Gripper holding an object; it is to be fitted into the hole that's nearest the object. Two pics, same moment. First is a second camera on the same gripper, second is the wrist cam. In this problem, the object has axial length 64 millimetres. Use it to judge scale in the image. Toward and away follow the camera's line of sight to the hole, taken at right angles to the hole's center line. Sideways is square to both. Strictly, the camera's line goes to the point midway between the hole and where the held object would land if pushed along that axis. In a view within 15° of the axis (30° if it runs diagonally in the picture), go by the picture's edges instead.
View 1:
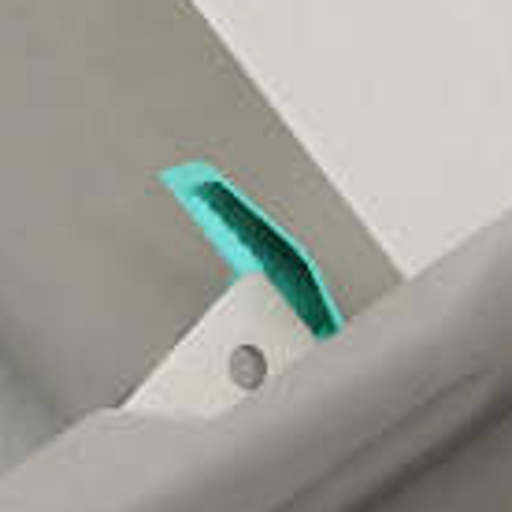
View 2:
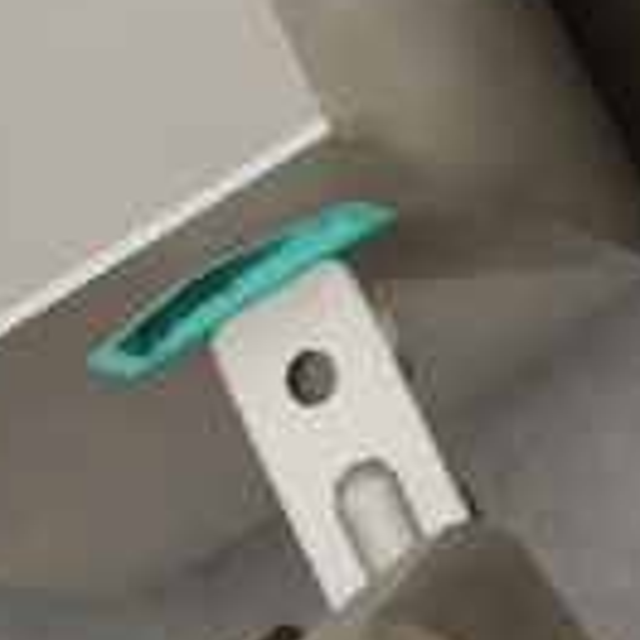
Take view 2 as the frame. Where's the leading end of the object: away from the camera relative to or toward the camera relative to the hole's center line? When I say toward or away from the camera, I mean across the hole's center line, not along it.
Toward
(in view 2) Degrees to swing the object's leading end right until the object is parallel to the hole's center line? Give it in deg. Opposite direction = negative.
0
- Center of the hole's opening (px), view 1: [271, 263]
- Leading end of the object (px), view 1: [291, 311]
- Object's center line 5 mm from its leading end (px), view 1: [231, 379]
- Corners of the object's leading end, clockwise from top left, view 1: [243, 260], [255, 257], [339, 361], [325, 364]
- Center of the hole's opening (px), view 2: [228, 285]
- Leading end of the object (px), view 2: [274, 286]
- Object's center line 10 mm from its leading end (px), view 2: [380, 511]
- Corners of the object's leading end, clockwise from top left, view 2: [197, 328], [338, 240], [350, 244], [210, 331]
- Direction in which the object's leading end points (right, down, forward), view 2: [-0.42, -0.78, 0.46]
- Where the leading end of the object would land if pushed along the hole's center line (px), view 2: [259, 255]
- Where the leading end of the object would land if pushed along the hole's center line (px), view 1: [307, 292]
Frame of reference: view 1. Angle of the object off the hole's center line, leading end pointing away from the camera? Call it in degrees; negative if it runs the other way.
0
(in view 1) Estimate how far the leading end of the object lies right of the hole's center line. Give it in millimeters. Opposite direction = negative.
+2.3
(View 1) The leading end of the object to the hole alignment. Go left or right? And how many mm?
Left, 2.3 mm
